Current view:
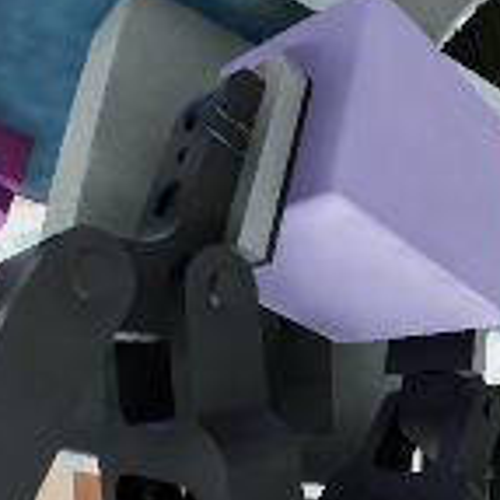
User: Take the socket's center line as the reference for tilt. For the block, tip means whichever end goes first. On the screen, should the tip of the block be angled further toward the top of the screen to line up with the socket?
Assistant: No
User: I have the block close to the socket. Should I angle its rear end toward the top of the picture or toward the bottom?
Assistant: Top
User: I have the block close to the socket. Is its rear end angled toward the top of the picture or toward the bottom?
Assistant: Bottom
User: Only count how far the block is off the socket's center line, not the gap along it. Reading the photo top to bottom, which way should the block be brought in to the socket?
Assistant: Toward the bottom
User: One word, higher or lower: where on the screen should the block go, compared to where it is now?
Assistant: lower
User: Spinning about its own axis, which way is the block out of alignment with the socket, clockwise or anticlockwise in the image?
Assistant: It's out clockwise.
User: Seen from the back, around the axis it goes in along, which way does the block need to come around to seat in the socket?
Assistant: Counterclockwise
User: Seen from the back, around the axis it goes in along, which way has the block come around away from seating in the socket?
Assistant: Clockwise
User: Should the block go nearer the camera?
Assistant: Yes
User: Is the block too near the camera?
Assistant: No
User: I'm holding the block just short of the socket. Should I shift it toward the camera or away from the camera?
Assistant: I should shift it toward the camera.
